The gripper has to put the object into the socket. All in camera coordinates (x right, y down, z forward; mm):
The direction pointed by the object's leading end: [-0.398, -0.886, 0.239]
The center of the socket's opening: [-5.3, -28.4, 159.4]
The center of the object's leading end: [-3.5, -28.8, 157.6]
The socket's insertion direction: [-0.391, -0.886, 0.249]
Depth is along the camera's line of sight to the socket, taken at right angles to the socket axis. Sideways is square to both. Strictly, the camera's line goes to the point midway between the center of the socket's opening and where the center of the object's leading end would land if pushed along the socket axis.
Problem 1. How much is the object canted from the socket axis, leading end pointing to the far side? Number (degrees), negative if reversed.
-1

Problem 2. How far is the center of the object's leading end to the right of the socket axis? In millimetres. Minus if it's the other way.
1.8

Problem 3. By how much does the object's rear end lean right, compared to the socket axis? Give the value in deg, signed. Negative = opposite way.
0

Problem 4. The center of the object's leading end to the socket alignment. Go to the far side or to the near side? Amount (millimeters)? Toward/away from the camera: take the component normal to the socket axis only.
Far side, 1.7 mm
